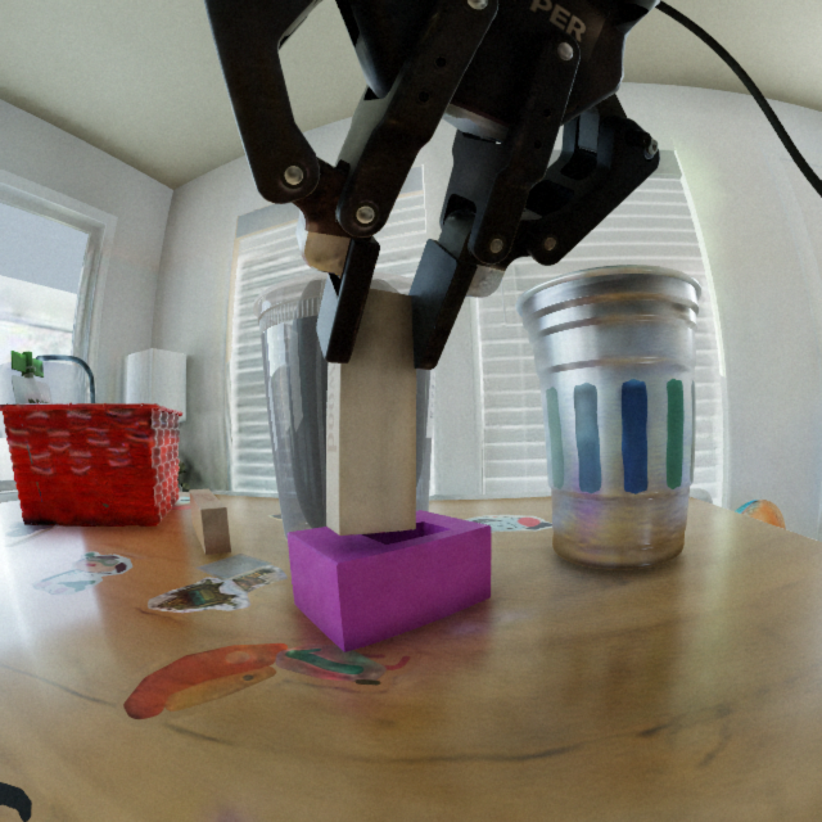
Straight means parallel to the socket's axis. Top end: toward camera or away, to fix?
toward

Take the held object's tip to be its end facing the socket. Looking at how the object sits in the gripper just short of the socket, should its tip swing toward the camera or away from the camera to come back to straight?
Its tip should swing 2.9° away from the camera.

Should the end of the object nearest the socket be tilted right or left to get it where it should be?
right

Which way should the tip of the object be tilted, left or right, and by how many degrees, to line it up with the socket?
Right, 2.4 degrees

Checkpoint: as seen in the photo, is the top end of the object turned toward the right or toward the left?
right

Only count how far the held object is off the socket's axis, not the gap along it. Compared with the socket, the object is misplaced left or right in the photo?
Left

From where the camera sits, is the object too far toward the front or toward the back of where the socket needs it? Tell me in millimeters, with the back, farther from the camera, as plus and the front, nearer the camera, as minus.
-11 mm
